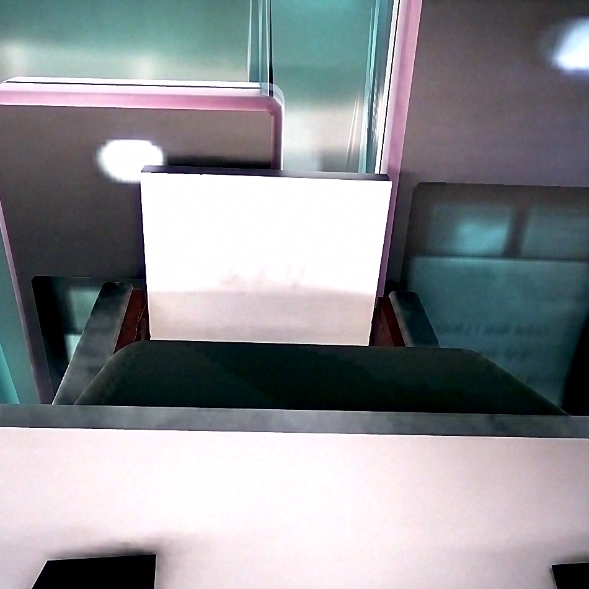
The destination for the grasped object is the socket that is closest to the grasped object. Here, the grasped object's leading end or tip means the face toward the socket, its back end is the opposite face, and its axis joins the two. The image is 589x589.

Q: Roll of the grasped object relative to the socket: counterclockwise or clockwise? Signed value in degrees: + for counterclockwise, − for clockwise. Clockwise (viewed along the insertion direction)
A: -1
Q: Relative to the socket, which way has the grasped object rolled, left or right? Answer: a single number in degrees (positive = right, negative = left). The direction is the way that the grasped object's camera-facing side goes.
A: 1
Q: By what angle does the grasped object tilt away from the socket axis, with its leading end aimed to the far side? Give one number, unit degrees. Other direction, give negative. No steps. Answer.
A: 1
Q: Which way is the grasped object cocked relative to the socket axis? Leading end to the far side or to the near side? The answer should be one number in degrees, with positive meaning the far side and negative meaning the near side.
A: 1
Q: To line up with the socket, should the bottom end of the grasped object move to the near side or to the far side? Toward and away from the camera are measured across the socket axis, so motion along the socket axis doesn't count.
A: far side
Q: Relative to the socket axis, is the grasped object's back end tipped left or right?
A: right
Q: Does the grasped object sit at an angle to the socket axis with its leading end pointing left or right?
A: left
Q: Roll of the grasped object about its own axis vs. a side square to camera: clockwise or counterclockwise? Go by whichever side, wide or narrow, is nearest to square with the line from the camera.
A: clockwise
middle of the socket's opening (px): (155, 418)
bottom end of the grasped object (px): (259, 337)
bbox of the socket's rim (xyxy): [29, 273, 257, 530]
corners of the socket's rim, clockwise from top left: (29, 273), (257, 280), (254, 530), (78, 523)
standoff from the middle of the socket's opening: 2.2 mm
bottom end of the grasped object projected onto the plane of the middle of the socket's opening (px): (260, 331)
